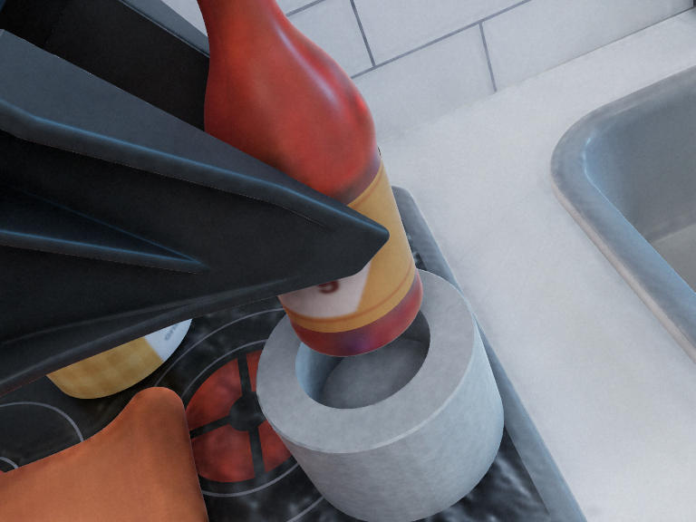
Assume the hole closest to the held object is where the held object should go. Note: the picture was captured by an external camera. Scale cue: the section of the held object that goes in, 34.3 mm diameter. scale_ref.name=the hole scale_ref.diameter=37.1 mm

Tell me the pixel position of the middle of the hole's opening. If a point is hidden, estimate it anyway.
(361, 348)

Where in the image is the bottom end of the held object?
(359, 307)

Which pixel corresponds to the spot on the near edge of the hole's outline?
(386, 399)

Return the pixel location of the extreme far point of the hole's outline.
(340, 304)

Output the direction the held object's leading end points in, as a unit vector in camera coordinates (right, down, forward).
[0.28, 0.71, 0.64]

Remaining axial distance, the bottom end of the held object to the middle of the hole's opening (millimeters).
10.7 mm

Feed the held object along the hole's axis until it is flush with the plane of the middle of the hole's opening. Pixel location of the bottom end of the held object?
(372, 334)

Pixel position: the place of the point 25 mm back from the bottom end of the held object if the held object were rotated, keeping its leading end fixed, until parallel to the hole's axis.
(325, 238)

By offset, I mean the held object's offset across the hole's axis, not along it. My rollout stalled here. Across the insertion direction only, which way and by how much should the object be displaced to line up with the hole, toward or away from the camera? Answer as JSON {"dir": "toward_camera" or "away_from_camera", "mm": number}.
{"dir": "toward_camera", "mm": 2.9}

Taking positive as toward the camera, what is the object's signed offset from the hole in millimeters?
-2.9 mm

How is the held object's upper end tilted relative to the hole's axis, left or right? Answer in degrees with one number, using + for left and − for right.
-3
